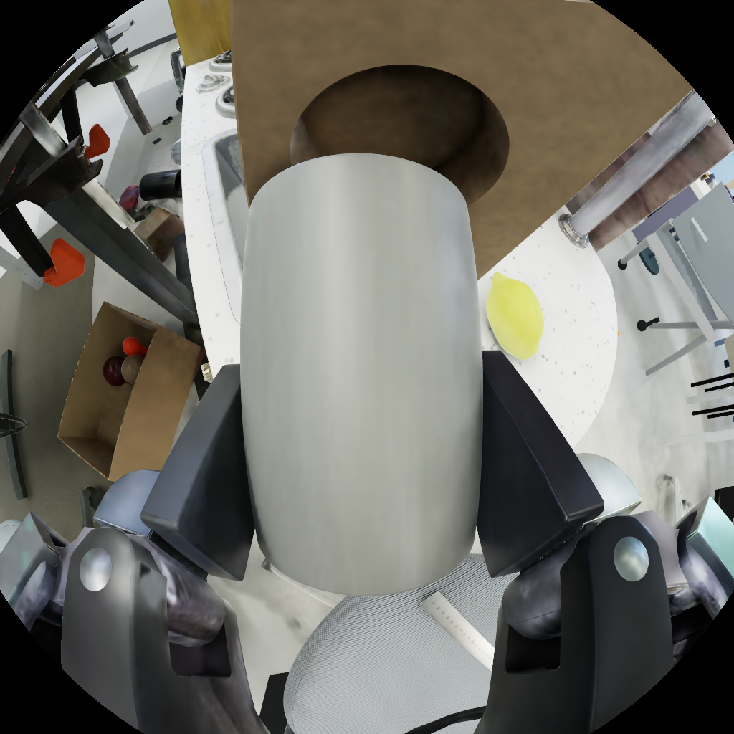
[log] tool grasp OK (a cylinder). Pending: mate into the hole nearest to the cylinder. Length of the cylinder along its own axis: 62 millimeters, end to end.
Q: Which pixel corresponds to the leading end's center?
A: (357, 218)
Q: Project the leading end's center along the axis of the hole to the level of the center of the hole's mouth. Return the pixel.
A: (357, 184)
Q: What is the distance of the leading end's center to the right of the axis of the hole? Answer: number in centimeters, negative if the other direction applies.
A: -1.0
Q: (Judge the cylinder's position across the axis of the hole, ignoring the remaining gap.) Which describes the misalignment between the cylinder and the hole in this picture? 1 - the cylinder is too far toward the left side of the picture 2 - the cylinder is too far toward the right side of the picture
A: 1
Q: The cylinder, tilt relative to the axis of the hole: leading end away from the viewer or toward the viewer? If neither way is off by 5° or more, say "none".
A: Toward
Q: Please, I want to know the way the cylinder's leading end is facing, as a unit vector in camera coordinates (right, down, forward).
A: [-0.03, -1.00, 0.02]
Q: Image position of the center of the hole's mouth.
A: (401, 160)
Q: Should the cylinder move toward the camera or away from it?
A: toward
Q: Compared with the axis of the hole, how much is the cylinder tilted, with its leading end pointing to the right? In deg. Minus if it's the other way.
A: 0
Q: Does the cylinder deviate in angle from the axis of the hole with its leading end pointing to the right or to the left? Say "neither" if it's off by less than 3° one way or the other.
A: neither
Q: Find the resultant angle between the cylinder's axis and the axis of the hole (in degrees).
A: 11°
